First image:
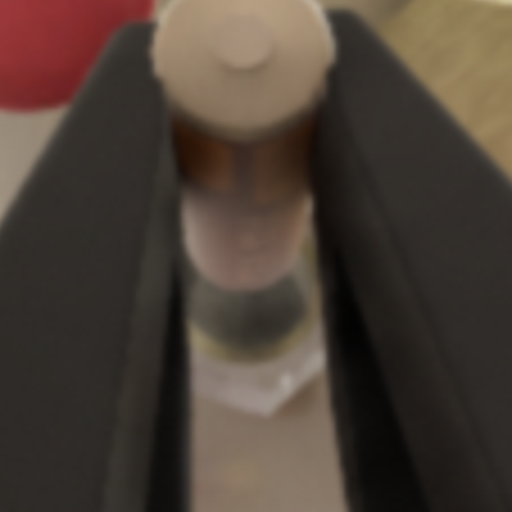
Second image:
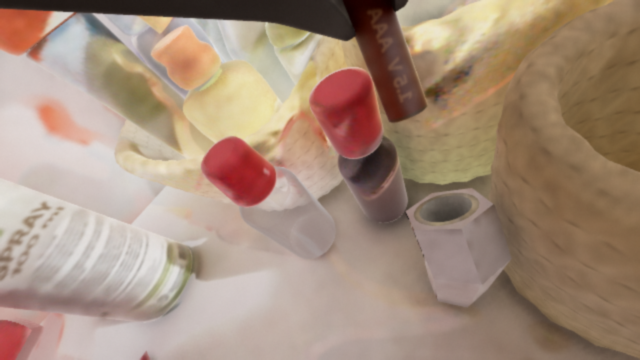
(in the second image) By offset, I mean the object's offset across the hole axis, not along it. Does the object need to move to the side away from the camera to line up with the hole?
Yes

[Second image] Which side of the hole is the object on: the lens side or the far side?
the lens side

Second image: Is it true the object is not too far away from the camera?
Yes

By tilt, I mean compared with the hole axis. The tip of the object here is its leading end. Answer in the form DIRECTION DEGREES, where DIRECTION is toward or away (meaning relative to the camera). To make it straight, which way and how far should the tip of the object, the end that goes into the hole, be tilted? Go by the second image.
toward 2

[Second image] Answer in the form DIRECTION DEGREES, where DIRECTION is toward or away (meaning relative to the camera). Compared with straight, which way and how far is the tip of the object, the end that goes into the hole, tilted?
away 2

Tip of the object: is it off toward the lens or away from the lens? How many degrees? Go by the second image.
Away from the lens, 2°
